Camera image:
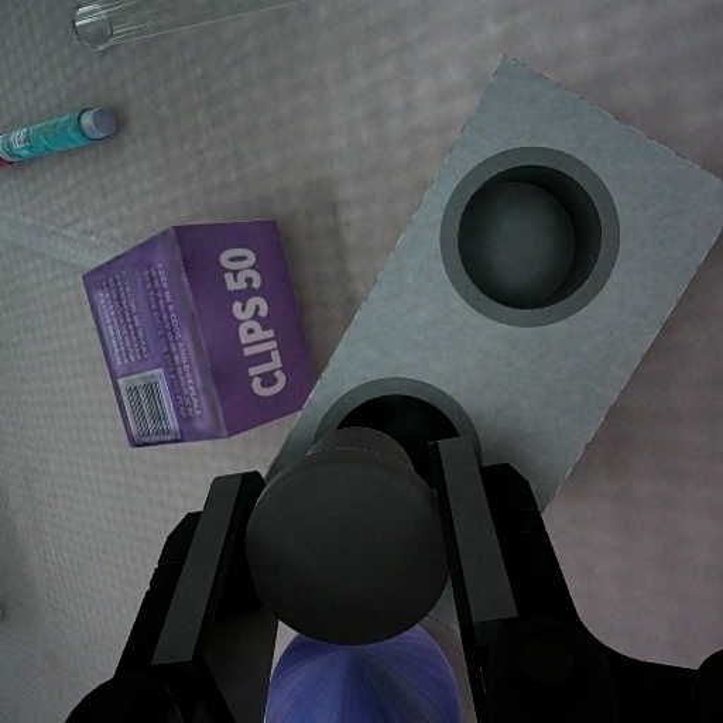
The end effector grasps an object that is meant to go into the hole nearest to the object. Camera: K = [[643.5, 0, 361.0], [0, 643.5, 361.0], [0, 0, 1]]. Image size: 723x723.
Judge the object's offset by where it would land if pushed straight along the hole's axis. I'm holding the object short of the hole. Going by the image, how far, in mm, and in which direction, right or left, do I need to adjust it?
7.1 mm, right
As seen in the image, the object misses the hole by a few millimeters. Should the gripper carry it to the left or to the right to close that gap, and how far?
To the right, 7.1 mm
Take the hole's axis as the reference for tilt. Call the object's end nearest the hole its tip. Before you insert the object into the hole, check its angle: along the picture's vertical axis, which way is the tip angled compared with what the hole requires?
Up
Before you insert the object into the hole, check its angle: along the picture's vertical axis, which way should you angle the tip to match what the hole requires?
Down
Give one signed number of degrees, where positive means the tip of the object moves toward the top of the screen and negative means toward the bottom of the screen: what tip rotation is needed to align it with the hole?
-9
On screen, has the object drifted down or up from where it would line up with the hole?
Down
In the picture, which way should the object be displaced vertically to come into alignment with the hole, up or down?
Up
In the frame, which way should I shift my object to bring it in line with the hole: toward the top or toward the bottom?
top
